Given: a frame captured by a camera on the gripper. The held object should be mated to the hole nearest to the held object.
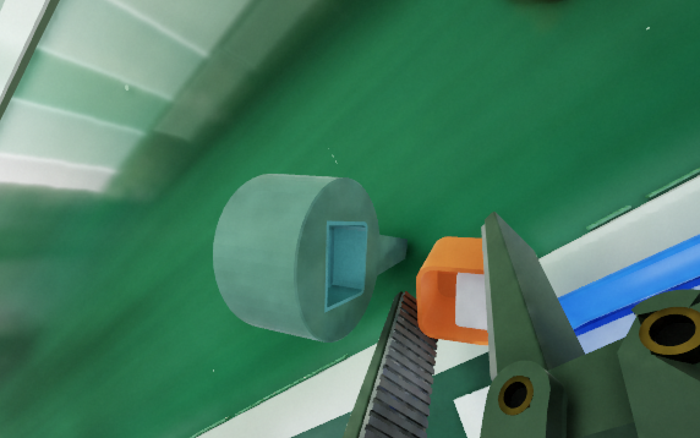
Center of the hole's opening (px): (348,262)
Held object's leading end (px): (426,283)
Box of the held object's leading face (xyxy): [415, 239, 435, 331]
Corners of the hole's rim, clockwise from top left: (328,225), (366,225), (363,291), (327,307)
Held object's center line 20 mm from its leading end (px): (473,287)
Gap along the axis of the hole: 36.7 mm
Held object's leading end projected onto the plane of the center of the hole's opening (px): (350,271)
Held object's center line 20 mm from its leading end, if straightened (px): (473,290)
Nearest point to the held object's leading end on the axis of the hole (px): (426,274)
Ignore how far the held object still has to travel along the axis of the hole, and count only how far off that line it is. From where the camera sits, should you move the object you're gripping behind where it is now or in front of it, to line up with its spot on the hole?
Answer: In front
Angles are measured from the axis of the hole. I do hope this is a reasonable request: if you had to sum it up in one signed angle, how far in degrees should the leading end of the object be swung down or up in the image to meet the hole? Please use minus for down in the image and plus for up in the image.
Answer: +3°
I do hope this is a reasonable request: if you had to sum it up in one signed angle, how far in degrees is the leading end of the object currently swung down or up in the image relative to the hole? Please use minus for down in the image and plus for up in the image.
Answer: -3°
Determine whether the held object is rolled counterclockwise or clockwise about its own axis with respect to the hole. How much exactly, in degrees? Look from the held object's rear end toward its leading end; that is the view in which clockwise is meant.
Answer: Counterclockwise, 18°
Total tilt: 3°
